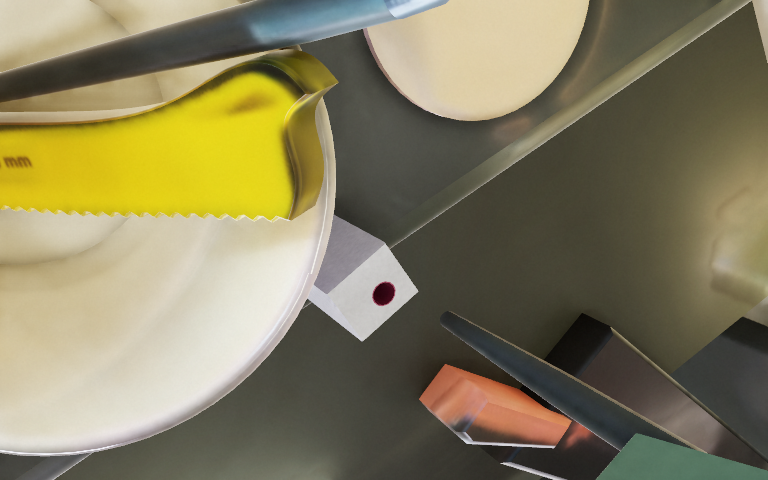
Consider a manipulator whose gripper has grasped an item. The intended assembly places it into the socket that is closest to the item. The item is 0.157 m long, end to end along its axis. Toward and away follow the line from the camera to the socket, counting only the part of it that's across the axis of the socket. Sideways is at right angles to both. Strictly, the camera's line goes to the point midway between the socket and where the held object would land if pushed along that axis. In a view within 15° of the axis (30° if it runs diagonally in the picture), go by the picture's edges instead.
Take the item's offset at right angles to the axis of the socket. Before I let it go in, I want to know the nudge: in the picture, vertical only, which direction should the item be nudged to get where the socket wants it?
Down

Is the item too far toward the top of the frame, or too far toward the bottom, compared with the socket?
Too far toward the top

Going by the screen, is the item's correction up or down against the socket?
The correction is down on the screen.

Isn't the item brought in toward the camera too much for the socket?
No

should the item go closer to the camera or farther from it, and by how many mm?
closer to the camera, 3.0 mm

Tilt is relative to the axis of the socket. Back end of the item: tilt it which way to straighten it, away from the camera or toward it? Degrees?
Away from the camera, 3.7°

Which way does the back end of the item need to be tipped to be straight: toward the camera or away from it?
The back end needs to be tipped away from the camera.
